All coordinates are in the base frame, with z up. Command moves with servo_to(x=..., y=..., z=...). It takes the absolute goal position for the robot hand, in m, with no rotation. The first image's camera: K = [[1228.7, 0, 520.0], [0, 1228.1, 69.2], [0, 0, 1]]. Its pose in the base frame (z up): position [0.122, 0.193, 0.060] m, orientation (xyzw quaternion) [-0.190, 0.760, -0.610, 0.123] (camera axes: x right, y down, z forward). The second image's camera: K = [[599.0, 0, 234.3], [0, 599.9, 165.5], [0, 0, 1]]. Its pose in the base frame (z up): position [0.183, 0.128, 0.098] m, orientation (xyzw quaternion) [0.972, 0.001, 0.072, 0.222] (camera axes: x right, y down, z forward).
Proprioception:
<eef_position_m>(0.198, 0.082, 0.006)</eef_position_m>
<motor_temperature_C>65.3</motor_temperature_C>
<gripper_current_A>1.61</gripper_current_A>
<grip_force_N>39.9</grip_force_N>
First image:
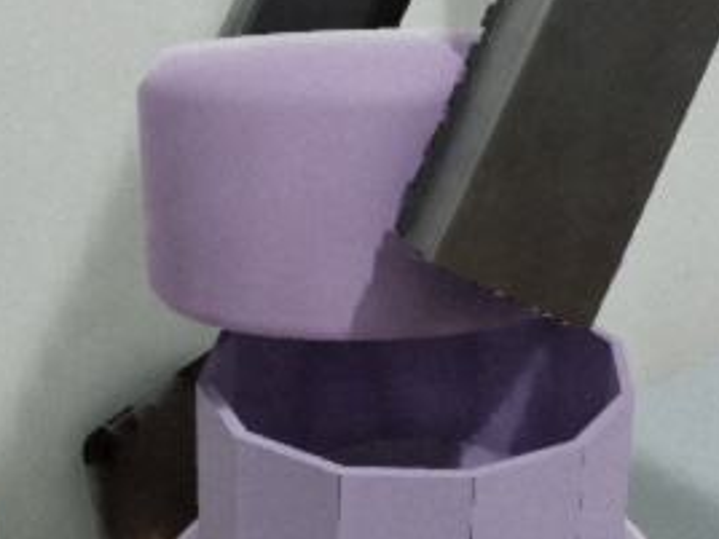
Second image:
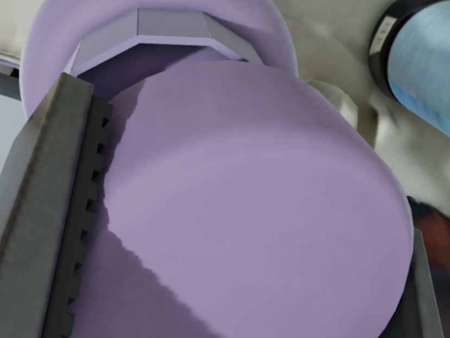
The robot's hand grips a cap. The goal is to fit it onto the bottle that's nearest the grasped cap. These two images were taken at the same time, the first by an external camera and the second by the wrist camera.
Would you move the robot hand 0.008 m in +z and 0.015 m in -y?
servo_to(x=0.198, y=0.067, z=0.014)
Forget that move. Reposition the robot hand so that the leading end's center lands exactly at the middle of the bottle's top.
servo_to(x=0.191, y=0.086, z=-0.003)
